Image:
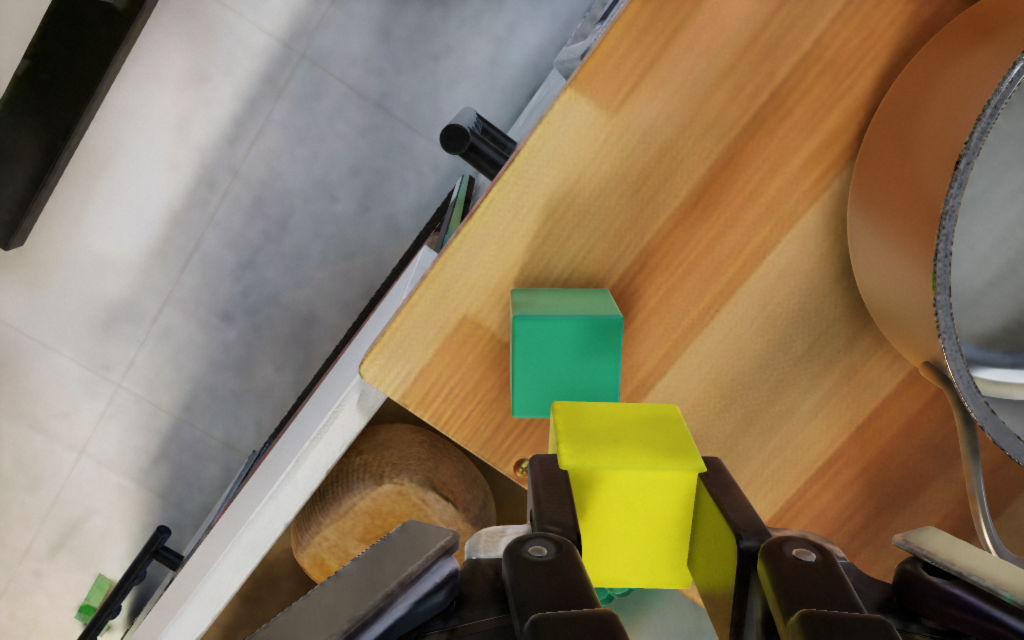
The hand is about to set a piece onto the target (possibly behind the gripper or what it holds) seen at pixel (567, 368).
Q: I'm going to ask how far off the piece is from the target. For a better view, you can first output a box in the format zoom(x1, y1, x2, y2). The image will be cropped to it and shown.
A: zoom(420, 200, 780, 560)
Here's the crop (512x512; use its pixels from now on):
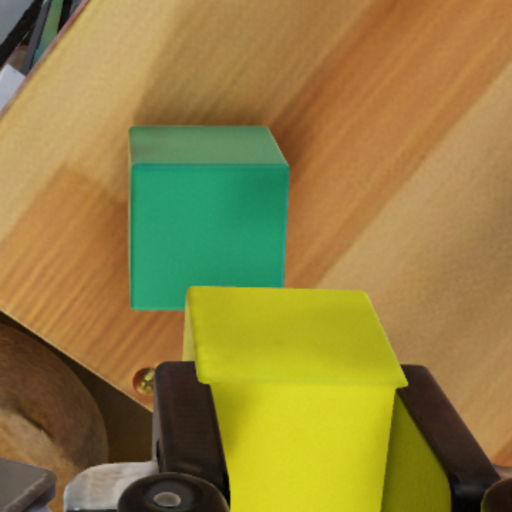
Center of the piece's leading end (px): (269, 365)
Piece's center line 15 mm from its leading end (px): (282, 415)
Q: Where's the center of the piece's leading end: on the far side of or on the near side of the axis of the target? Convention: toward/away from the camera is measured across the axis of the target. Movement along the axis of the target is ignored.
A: Far side
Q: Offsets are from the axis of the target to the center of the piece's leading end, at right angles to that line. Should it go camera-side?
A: Yes.
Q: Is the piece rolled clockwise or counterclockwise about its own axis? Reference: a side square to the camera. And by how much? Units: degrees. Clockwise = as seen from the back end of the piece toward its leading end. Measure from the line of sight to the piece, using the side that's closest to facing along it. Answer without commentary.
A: 17° clockwise
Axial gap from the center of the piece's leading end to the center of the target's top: 28.5 mm
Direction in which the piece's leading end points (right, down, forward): [-0.01, -0.35, 0.94]
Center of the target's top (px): (209, 240)
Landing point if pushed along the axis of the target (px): (248, 296)
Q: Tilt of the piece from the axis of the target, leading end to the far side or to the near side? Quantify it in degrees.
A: 3° to the near side
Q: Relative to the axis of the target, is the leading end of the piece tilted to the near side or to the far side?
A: Near side
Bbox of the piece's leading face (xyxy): [177, 283, 367, 442]
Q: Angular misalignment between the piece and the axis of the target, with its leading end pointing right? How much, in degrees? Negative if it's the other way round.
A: 1
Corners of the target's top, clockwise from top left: (132, 165), (290, 165), (283, 311), (131, 311)
